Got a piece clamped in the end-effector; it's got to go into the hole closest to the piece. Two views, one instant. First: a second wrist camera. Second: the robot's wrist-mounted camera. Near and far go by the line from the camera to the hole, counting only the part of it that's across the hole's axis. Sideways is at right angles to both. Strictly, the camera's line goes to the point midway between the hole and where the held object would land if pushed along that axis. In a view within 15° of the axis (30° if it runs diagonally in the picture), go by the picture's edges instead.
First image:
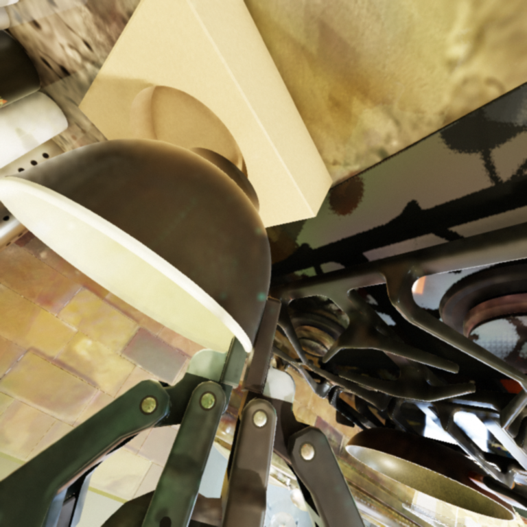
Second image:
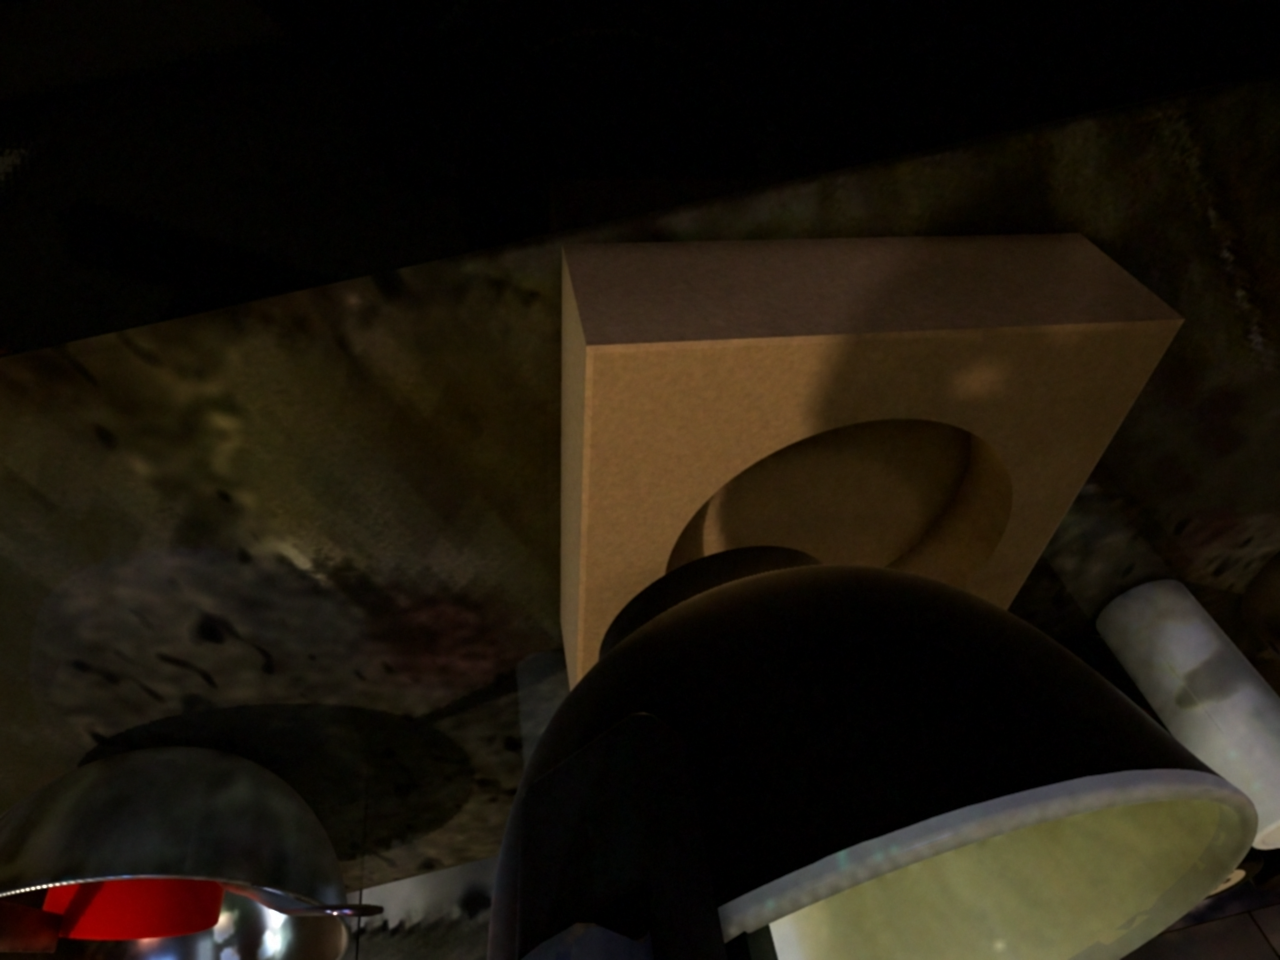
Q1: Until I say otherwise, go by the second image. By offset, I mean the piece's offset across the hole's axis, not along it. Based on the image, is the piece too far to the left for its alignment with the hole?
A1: Yes
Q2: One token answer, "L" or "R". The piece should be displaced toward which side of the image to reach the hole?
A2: R
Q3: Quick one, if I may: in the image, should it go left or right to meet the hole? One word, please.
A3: right
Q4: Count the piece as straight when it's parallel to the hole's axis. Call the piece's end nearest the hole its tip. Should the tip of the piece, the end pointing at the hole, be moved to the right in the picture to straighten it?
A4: Yes
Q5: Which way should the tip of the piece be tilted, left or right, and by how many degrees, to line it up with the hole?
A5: Right, 5 degrees
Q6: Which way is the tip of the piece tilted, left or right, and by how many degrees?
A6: Left, 5 degrees
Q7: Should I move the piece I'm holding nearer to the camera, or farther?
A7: I should move it farther.
